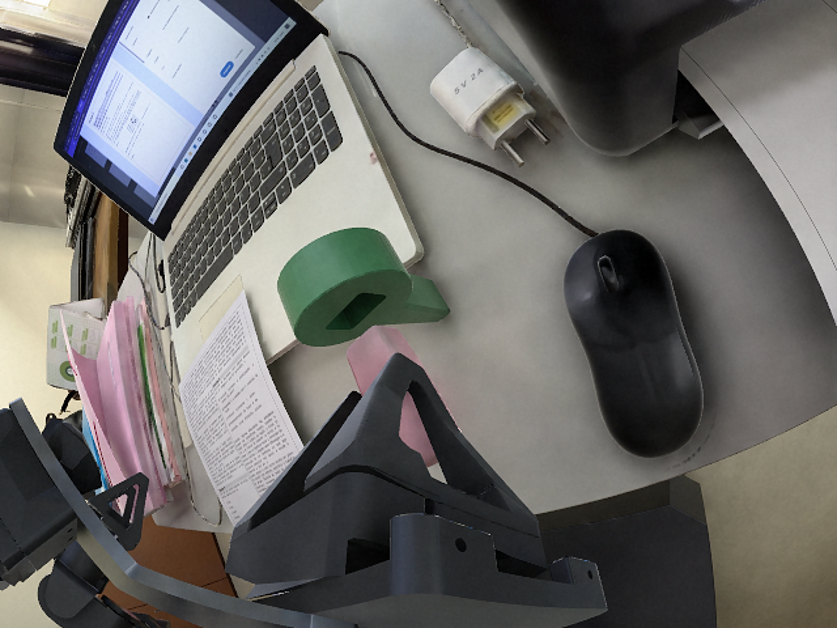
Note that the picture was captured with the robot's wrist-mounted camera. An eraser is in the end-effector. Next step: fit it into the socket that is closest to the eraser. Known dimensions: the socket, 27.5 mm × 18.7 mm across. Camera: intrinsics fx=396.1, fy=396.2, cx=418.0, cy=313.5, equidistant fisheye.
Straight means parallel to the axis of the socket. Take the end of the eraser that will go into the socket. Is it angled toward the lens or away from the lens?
Away from the lens
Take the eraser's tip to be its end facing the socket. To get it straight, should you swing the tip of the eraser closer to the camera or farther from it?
closer
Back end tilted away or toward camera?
toward
